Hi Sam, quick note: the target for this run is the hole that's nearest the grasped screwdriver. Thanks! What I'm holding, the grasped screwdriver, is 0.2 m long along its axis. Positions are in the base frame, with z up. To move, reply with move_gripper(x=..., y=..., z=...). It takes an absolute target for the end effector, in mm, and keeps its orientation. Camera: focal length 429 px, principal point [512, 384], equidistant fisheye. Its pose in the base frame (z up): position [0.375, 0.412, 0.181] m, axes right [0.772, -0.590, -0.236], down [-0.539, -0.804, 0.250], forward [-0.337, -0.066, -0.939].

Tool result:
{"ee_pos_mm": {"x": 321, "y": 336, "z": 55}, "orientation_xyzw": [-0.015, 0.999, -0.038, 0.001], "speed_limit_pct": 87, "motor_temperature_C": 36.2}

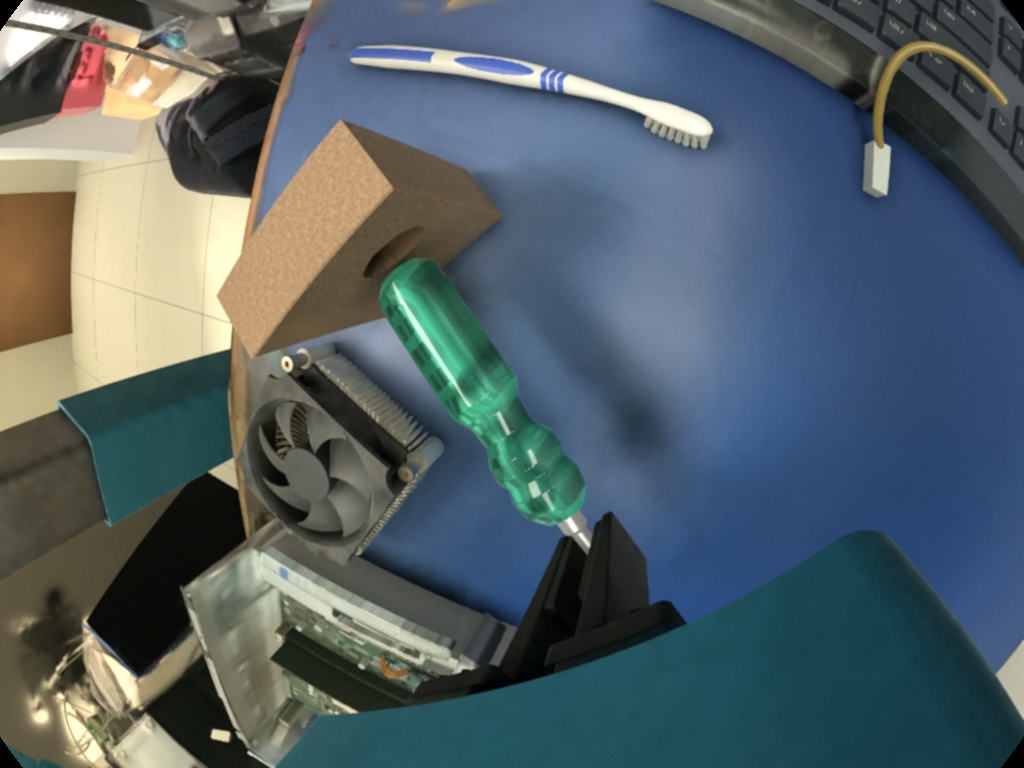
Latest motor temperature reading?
36.2 C

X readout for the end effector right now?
321
